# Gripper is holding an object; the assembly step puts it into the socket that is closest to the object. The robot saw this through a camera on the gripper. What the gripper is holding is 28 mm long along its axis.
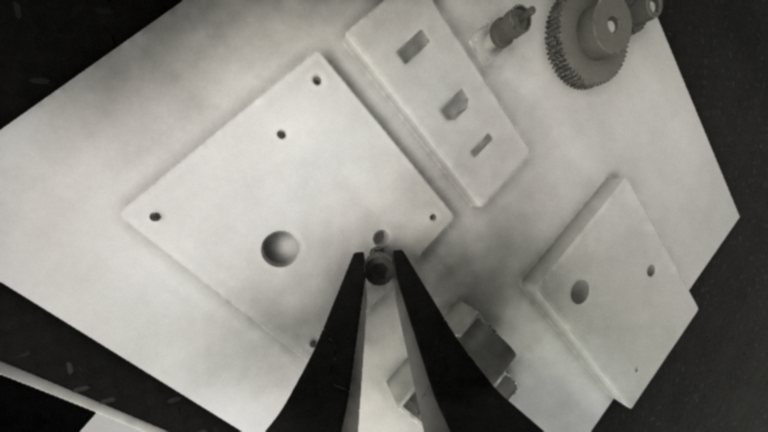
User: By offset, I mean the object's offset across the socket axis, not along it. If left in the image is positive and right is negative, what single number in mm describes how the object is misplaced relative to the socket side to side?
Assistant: +3.2 mm

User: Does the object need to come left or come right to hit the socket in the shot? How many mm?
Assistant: Right, 3.2 mm

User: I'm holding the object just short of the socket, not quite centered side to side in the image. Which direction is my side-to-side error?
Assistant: Leftward.

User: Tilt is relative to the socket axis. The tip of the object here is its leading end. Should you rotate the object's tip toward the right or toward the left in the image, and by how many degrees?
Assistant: Toward the left, 15°

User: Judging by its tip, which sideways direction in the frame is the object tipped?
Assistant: Right

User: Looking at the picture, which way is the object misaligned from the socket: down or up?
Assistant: Down

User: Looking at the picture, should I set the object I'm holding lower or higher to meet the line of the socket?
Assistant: higher
